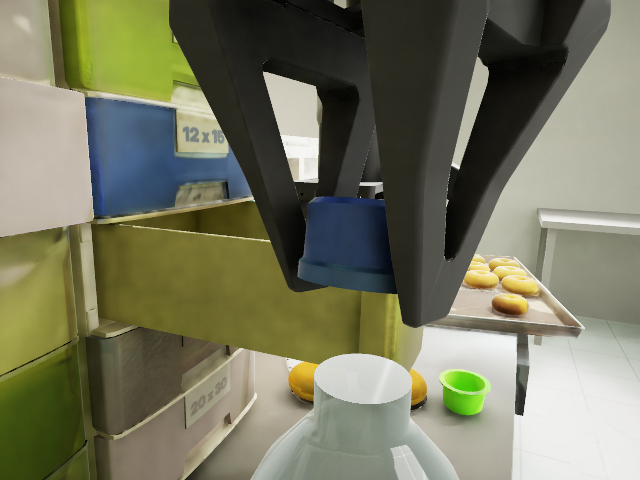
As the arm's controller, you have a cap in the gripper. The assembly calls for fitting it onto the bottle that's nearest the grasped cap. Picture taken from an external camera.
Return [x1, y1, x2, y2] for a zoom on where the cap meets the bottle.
[210, 190, 500, 480]
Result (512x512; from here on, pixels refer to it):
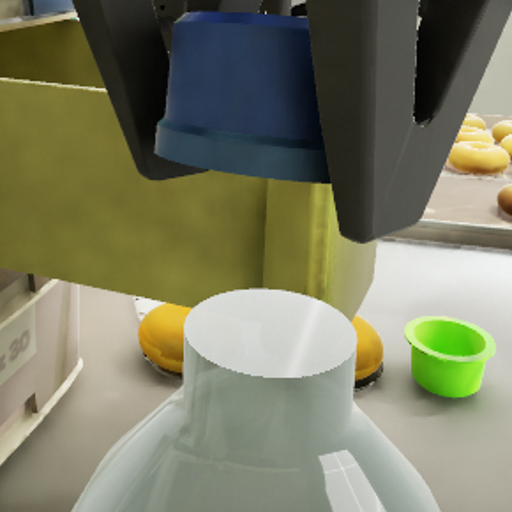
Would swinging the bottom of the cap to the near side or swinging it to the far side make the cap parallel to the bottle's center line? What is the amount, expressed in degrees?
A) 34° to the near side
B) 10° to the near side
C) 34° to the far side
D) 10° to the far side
D
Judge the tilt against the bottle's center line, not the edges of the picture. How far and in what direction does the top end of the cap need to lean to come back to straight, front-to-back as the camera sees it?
10° toward the camera
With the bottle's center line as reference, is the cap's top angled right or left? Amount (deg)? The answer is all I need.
right, 3°
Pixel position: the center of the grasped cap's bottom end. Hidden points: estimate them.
(276, 162)
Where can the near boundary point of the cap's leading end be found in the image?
(277, 179)
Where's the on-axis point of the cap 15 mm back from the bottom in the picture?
(286, 58)
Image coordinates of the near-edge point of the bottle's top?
(267, 378)
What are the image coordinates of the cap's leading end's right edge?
(401, 175)
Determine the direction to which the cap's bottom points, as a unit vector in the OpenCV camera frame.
[-0.10, 0.99, 0.03]
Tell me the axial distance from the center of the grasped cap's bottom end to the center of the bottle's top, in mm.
26.4 mm
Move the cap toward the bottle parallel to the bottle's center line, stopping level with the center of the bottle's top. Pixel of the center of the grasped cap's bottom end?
(269, 329)
